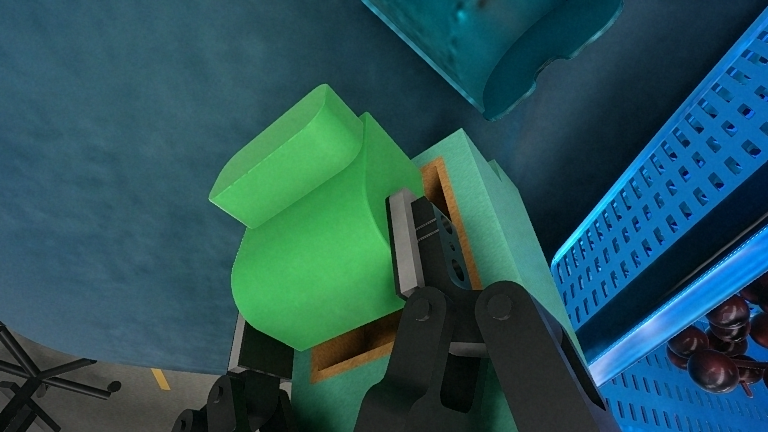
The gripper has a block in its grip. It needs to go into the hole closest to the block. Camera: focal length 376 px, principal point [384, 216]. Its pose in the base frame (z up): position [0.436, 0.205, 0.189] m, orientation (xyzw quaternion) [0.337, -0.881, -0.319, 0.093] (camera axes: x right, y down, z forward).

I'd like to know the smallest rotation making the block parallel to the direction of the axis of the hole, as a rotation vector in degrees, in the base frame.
[-1, -6, 0]
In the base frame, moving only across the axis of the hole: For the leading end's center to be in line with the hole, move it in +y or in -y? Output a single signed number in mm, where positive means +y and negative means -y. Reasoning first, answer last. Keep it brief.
Move down in the image ≈ -1.6 mm, along [0.02, 0.78, 0.63]
Move away from the camera ≈ -5.3 mm, along [0.29, 0.60, -0.75]
y: -1.6 × 0.78 + -5.3 × 0.6 = -4.4 mm
Answer: -4.4
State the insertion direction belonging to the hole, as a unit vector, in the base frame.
[-0.96, 0.20, -0.21]
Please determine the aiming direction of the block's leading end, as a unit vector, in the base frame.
[-0.97, 0.20, -0.10]
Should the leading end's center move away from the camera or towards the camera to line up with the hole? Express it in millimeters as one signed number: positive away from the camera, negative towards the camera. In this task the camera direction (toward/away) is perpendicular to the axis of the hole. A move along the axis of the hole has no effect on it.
-5.3
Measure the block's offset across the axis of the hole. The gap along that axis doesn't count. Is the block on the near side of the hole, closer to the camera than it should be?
No
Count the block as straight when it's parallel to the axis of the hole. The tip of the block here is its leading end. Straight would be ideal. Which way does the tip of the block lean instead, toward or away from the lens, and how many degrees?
Toward the lens, 5°
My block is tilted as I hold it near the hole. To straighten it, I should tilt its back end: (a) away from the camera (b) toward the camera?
b
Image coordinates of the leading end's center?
[364, 256]
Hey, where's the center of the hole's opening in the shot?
[380, 262]
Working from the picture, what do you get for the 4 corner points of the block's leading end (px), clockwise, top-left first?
[318, 233], [421, 171], [438, 292], [299, 352]
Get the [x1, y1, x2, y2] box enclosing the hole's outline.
[317, 165, 476, 371]
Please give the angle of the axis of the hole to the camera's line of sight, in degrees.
47 degrees
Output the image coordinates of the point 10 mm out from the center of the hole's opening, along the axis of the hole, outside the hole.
[364, 251]
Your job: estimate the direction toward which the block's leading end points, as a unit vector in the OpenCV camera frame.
[0.61, 0.57, 0.55]
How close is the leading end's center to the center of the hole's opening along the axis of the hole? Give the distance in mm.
4.3 mm
